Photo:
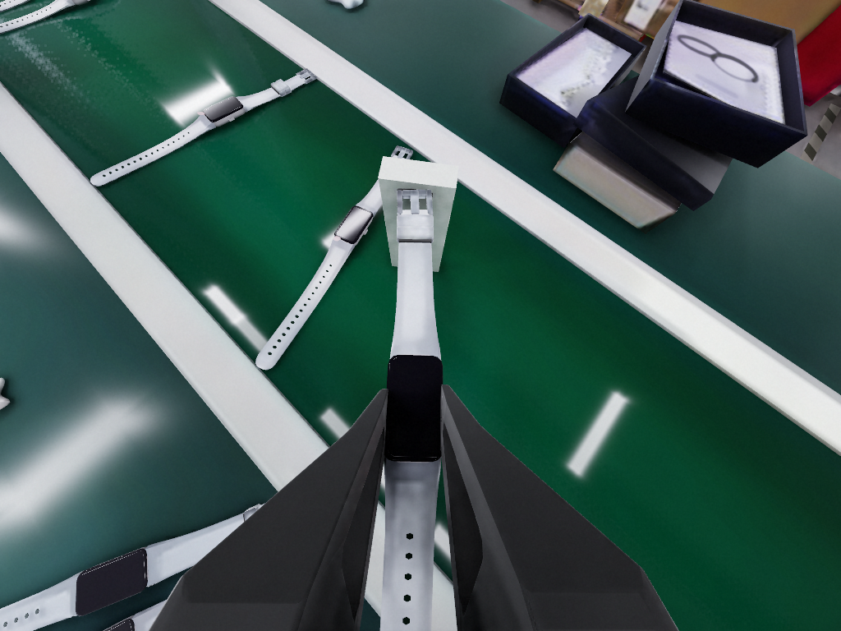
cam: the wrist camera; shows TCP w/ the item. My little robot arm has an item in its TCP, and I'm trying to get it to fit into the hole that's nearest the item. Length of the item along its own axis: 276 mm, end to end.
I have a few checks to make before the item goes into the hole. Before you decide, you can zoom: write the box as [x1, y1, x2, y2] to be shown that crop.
[320, 150, 470, 300]
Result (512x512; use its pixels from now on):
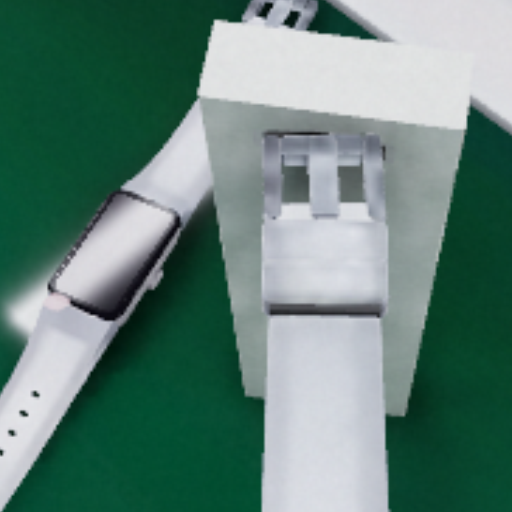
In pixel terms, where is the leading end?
(323, 135)
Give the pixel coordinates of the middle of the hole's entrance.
(323, 143)
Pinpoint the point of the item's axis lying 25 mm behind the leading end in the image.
(321, 256)
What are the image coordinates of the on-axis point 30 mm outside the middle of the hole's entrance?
(299, 285)
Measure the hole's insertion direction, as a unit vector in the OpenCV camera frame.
[0.13, -0.94, 0.30]
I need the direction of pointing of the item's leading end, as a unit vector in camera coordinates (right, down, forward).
[0.00, -0.95, 0.32]
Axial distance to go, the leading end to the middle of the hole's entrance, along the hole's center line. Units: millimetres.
1.9 mm
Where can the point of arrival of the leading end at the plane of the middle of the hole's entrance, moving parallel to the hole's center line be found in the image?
(324, 127)
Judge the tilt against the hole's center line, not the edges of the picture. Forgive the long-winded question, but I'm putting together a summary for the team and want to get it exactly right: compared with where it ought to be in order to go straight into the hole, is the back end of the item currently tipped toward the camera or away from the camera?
Toward
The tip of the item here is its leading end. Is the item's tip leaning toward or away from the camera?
It's leaning away from the camera.
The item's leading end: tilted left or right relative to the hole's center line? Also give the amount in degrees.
Left, 7.0°
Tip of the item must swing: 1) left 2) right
2
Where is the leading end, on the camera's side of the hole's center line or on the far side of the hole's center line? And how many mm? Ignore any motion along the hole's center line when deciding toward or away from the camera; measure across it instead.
Camera's side, 3.6 mm
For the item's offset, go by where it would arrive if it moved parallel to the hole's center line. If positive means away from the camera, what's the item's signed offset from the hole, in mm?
-3.6 mm
